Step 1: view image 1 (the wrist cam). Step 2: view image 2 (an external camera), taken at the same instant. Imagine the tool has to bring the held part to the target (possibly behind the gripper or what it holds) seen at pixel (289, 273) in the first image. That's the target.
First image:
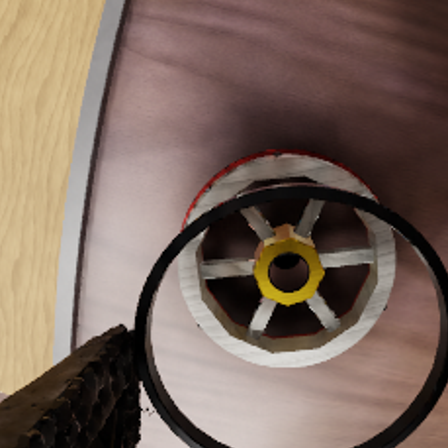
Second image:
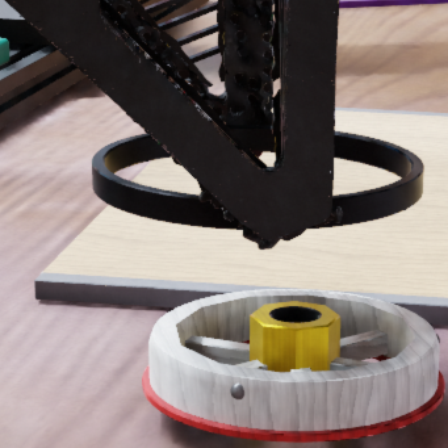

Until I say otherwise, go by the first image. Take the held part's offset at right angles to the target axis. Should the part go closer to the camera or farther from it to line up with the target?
Closer
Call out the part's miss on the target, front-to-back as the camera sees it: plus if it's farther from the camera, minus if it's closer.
+8.4 mm
